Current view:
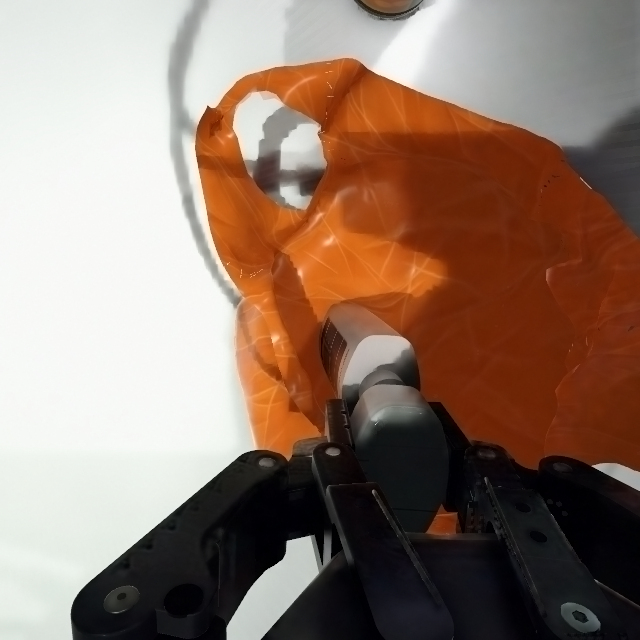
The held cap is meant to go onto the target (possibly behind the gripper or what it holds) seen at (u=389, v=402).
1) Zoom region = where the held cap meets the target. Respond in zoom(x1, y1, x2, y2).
zoom(290, 350, 510, 570)
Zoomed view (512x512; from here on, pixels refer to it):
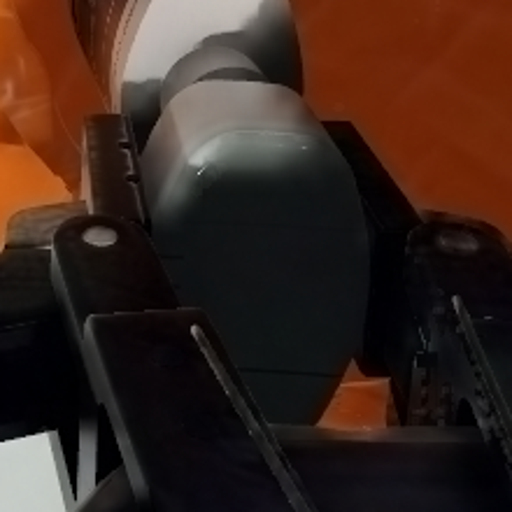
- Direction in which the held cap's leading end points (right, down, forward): [-0.03, -0.20, 0.98]
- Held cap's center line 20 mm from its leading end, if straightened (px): [266, 292]
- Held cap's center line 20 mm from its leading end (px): [254, 296]
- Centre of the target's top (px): [230, 122]
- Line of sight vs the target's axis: 25°

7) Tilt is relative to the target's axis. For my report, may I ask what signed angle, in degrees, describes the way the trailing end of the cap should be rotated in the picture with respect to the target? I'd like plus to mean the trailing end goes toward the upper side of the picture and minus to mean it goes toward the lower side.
+2°

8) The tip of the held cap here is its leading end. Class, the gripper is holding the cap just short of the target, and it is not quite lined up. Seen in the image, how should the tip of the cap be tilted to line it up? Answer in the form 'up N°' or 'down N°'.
down 2°
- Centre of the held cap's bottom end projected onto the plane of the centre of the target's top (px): [212, 197]
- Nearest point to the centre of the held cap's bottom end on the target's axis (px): [246, 143]
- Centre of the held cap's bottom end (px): [227, 223]

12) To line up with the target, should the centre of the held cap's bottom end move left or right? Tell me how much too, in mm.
Right, 2.5 mm

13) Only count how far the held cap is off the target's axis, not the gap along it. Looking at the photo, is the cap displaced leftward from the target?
Yes

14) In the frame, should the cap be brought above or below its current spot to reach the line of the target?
Above
